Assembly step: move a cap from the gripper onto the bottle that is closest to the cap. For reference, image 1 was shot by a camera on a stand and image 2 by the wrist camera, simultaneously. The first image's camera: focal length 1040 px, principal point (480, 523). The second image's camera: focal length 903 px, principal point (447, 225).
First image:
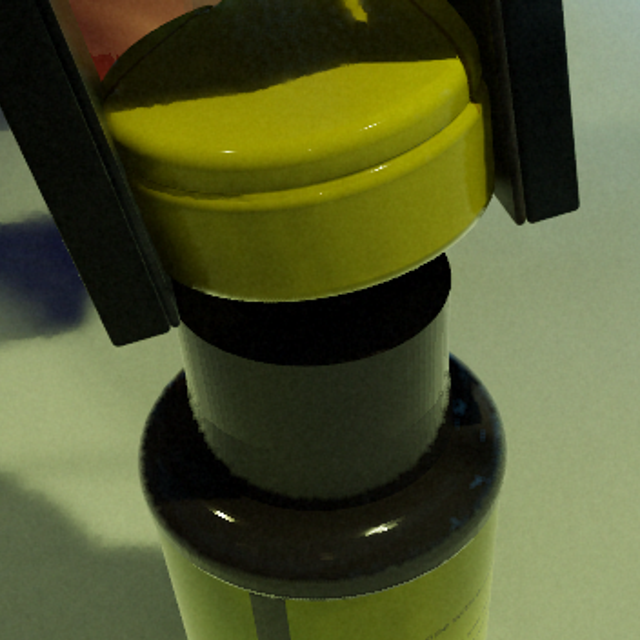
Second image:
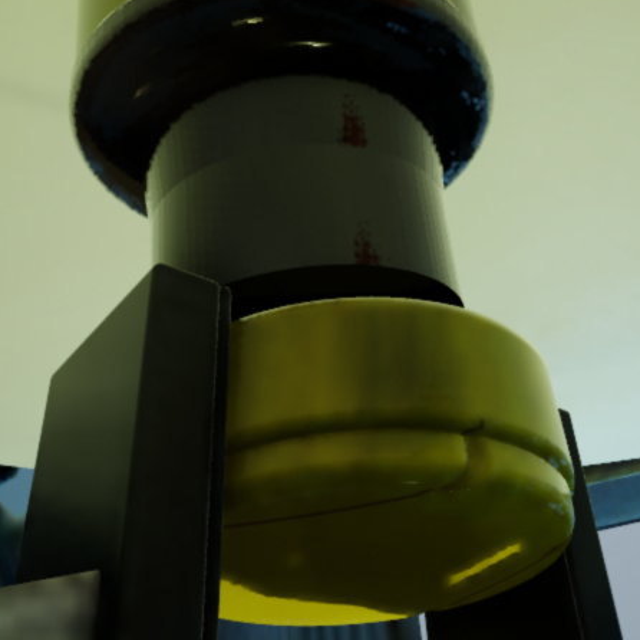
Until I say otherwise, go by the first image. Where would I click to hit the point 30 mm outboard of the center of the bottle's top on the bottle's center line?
(285, 11)
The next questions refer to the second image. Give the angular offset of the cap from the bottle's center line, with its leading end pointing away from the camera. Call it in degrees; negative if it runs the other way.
7.9
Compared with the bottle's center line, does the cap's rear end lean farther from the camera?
No
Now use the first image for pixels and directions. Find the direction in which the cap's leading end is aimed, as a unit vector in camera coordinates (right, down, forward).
[0.11, 0.66, 0.74]
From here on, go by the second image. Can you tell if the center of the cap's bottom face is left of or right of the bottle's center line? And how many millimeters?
3.5 mm right
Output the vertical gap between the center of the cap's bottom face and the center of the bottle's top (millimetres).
8.3
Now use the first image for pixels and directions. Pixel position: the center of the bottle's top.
(311, 272)
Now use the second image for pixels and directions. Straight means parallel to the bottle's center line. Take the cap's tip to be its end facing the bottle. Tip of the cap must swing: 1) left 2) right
1
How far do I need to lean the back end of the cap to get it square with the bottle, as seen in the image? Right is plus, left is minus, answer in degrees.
3.3°
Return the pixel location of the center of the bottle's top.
(313, 339)
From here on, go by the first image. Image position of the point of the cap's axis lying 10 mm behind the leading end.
(298, 109)
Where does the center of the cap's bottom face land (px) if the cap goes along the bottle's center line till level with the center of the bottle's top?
(324, 255)
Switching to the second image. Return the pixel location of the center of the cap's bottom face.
(354, 407)
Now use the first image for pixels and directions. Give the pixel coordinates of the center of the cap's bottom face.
(319, 194)
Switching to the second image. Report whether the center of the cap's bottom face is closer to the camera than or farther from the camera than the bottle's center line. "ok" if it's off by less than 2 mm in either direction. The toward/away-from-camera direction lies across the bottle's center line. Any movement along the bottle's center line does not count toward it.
ok
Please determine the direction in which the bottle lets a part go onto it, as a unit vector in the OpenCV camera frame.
[-0.15, -0.86, 0.49]
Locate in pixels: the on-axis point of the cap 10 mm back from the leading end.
(358, 503)
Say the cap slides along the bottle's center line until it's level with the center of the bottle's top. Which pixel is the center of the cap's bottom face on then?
(346, 332)
